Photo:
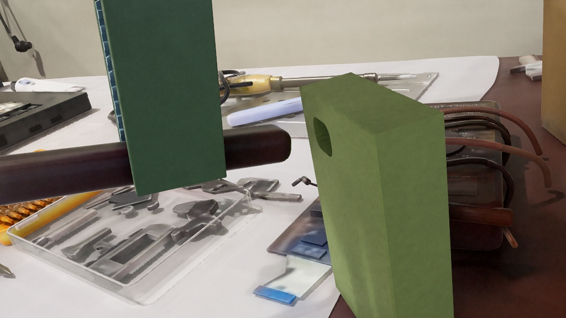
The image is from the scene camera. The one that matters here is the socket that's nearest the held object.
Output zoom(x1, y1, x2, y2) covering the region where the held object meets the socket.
zoom(210, 70, 350, 210)
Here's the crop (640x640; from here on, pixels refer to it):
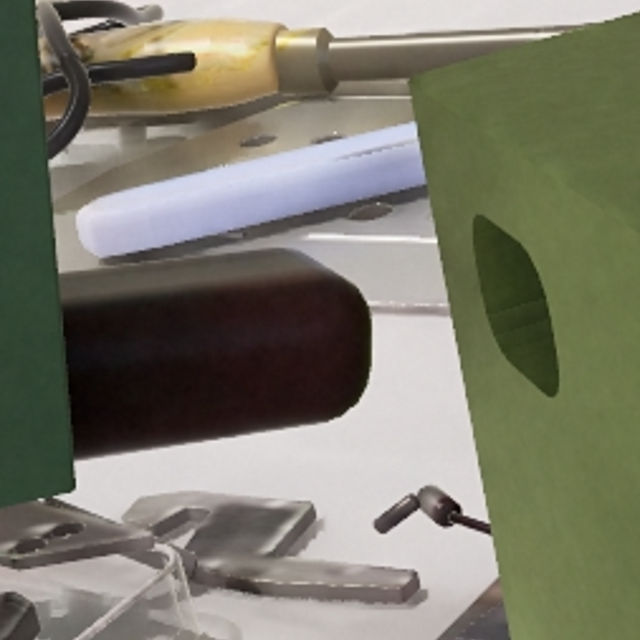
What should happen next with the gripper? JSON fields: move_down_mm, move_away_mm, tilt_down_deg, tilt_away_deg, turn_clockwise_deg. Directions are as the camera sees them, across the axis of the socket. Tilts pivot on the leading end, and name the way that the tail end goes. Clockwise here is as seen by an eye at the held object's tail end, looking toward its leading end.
{"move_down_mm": 2.0, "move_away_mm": -0.7, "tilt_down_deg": 8, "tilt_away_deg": 12, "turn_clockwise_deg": 0}
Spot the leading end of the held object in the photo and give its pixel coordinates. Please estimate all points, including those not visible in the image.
(348, 326)
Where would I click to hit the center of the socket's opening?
(514, 304)
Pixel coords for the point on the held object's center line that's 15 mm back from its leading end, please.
(143, 354)
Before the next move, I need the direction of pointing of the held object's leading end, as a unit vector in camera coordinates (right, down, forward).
[0.91, -0.14, 0.40]
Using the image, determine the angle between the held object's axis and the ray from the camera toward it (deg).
65.9°
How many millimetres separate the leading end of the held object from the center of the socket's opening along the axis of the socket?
12 mm
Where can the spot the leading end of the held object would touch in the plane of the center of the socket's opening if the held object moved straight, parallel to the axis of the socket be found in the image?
(503, 278)
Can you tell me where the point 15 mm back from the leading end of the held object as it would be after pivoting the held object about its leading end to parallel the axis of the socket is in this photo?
(141, 390)
